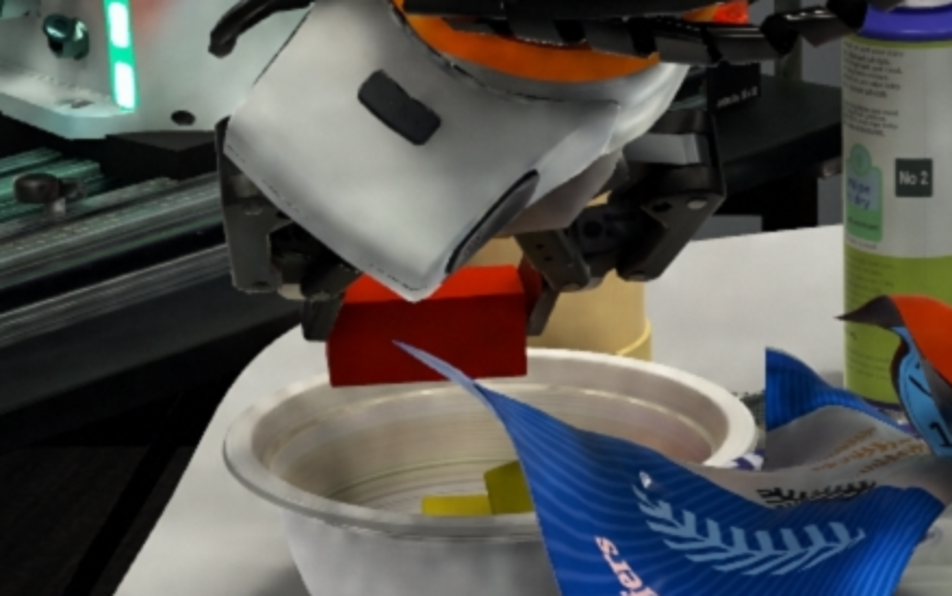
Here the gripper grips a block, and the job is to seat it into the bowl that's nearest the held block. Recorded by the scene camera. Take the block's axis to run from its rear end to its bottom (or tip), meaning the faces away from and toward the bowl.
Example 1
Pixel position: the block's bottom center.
(425, 367)
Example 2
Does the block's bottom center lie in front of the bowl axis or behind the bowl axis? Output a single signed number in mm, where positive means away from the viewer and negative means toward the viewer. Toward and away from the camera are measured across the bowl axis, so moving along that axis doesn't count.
+30.0
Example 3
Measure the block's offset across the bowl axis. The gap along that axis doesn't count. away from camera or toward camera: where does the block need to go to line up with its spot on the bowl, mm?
toward camera, 30.0 mm
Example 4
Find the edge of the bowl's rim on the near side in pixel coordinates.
(495, 514)
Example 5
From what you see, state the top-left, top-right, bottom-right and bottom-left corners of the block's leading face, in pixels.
(325, 357), (517, 346), (527, 377), (330, 388)
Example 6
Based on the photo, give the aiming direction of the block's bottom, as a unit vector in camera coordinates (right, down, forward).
[0.03, 0.97, 0.26]
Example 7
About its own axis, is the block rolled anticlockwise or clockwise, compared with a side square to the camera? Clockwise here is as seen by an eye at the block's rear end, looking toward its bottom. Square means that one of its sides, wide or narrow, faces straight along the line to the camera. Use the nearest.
Anticlockwise
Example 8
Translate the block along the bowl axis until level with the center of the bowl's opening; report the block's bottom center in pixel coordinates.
(427, 399)
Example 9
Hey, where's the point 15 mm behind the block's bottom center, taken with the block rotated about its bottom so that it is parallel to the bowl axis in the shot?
(423, 319)
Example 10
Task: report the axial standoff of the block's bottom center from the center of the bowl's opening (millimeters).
10.2
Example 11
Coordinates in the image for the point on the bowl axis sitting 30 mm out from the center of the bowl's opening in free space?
(486, 332)
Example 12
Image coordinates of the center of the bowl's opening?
(490, 429)
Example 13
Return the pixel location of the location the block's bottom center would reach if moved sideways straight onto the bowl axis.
(488, 397)
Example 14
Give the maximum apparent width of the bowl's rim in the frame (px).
470
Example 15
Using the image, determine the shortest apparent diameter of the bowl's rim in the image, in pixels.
157
